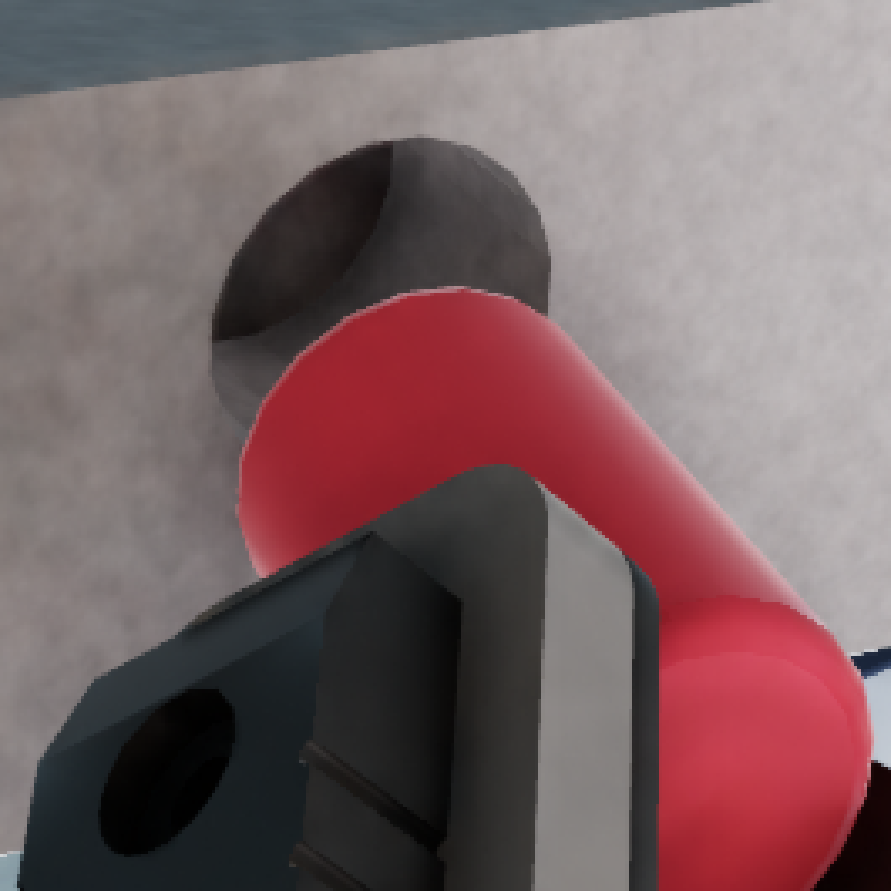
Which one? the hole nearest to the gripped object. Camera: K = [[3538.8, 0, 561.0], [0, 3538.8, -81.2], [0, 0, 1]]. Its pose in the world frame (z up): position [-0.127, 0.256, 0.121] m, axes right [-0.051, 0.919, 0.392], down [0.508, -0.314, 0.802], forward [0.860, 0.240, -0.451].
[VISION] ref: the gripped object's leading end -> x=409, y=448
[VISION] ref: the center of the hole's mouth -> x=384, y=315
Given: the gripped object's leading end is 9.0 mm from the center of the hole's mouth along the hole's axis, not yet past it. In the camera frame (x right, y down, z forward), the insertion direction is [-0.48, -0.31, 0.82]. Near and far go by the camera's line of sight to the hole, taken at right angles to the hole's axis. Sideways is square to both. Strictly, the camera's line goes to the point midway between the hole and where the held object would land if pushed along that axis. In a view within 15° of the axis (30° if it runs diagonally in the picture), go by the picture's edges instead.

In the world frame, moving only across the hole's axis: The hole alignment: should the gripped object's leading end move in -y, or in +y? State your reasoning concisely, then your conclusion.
Move down in the image ≈ -3.8 mm, along [0.30, -0.88, 0.38]
Move away from the camera ≈ 0.5 mm, along [0.77, 0.45, 0.46]
y: -3.8 × -0.88 + 0.5 × 0.45 = 3.6 mm
Final answer: +y

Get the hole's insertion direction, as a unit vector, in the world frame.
[0.57, -0.15, -0.81]

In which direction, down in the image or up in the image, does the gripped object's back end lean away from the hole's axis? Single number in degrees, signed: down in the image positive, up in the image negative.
5

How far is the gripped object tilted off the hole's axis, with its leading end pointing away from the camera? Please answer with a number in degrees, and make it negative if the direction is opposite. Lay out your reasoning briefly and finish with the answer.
If it were straight, the gripped object would be seen about 38° from end-on
It's seen about 38° from end-on
Its back end leans 38 - 38 = 0°
Final answer: 0

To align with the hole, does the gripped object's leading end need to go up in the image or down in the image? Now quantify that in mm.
3.8 mm up

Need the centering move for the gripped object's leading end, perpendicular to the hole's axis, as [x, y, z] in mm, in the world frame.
[-0.8, 3.5, -1.2]

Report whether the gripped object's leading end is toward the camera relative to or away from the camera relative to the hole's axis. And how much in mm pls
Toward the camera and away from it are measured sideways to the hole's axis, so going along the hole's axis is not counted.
0.5 mm toward

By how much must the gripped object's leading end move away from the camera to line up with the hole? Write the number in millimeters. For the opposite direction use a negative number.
0.5
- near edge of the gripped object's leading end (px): x=293, y=341
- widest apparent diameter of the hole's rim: 380 px
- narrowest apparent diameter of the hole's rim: 302 px
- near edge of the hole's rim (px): x=269, y=206
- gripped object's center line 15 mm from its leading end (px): x=542, y=622
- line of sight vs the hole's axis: 37 degrees
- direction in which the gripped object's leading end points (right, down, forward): [-0.41, -0.36, 0.84]
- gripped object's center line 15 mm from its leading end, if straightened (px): x=569, y=601
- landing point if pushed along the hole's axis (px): x=325, y=367
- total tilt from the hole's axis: 5 degrees
